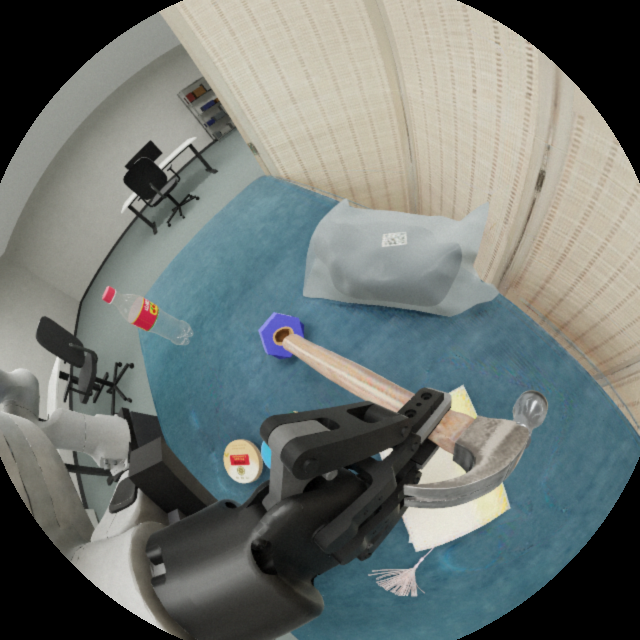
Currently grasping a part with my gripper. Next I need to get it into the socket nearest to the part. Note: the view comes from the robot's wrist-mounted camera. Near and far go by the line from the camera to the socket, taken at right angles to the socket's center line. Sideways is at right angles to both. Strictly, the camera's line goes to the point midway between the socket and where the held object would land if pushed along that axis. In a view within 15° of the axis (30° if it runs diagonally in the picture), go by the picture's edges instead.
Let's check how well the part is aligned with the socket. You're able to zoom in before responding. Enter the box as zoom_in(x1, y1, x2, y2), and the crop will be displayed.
zoom_in(230, 290, 330, 390)
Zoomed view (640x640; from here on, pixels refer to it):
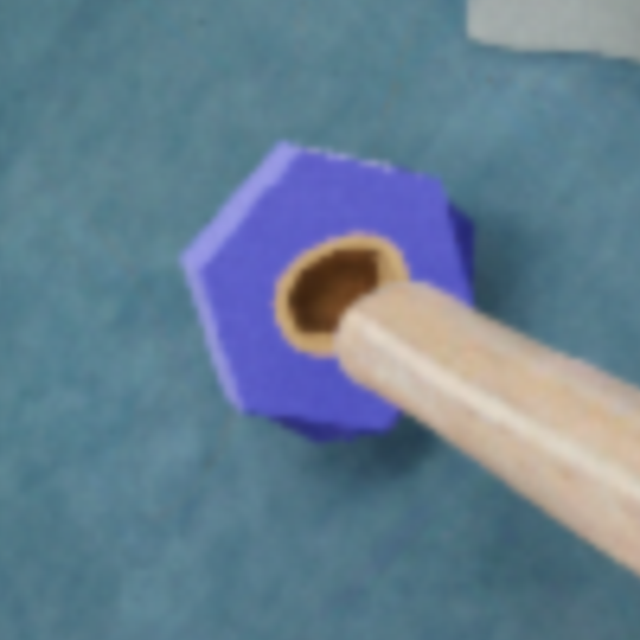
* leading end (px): (390, 332)
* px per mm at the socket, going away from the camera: 3.8
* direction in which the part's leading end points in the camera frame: [-0.47, -0.14, 0.87]

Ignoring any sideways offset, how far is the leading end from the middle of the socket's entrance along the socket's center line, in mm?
Hard to tell from this far: probably 32 to 71 mm. A closer look would help.
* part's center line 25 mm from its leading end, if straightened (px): (437, 358)

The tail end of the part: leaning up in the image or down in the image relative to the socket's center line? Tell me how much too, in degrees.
down, 1°

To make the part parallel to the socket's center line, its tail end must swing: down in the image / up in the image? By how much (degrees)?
up, 1°

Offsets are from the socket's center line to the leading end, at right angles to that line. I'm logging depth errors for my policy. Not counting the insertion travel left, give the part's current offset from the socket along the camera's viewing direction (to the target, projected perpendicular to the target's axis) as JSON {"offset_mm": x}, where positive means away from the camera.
{"offset_mm": -6.0}

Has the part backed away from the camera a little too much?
No
